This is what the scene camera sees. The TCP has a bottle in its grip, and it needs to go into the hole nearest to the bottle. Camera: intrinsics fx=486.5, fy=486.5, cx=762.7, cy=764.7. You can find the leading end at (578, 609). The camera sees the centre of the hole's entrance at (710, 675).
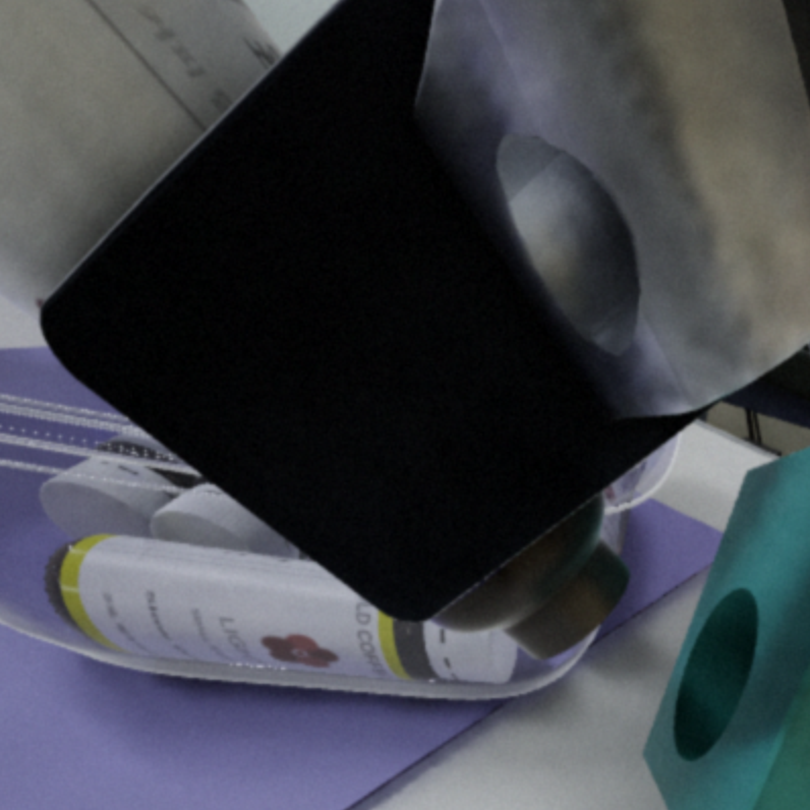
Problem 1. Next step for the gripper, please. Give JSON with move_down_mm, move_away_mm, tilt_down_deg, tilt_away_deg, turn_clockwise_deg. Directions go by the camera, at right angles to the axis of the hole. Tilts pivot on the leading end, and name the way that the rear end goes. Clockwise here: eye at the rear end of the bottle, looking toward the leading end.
{"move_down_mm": 1.8, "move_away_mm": 0.7, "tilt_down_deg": 25, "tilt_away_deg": 16, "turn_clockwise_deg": 0}
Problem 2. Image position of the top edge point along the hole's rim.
(741, 587)
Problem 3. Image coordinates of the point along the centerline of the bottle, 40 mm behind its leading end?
(117, 145)
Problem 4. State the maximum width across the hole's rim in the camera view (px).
182 px
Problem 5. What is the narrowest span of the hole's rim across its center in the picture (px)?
63 px
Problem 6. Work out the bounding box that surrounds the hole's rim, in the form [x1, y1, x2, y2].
[673, 588, 758, 761]
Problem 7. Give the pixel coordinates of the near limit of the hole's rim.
(744, 689)
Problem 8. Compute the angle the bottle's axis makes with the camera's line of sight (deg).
71°
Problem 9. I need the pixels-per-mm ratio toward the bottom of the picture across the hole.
7.0
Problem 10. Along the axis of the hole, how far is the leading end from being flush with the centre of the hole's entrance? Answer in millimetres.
19.1 mm
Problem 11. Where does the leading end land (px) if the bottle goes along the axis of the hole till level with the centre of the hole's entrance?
(716, 663)
